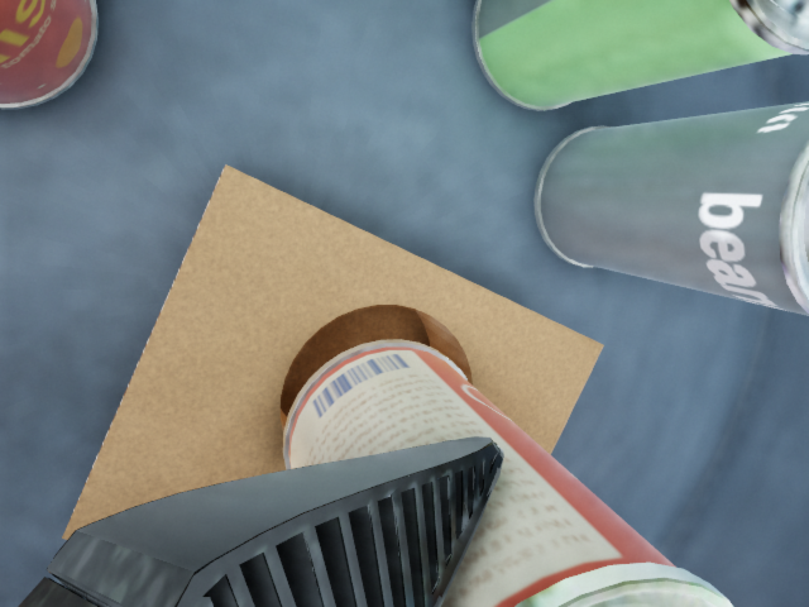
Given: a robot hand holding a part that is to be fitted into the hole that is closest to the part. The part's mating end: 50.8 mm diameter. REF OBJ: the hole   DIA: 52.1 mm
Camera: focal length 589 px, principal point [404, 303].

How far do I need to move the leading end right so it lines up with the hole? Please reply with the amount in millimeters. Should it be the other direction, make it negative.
+1.0
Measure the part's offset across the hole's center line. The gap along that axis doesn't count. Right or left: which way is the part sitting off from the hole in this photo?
left
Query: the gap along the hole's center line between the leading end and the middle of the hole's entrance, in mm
5.8 mm
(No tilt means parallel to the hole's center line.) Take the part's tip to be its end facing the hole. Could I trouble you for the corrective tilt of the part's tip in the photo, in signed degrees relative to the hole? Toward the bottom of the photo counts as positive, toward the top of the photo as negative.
+3.2°
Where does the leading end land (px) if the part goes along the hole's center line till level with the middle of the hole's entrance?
[377, 424]
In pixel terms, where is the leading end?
[383, 433]
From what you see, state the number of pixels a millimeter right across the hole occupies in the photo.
3.7
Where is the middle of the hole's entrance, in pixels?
[381, 402]
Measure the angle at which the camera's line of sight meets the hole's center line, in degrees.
25.9 degrees
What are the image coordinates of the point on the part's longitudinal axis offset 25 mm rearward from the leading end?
[416, 485]
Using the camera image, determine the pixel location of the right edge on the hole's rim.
[472, 391]
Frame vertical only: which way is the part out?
Toward the bottom
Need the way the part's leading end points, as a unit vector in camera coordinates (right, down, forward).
[-0.32, -0.25, 0.92]
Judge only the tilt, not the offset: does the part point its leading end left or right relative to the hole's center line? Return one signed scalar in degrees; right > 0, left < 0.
-1.1
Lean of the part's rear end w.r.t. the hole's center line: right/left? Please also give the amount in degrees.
Right, 1.1 degrees
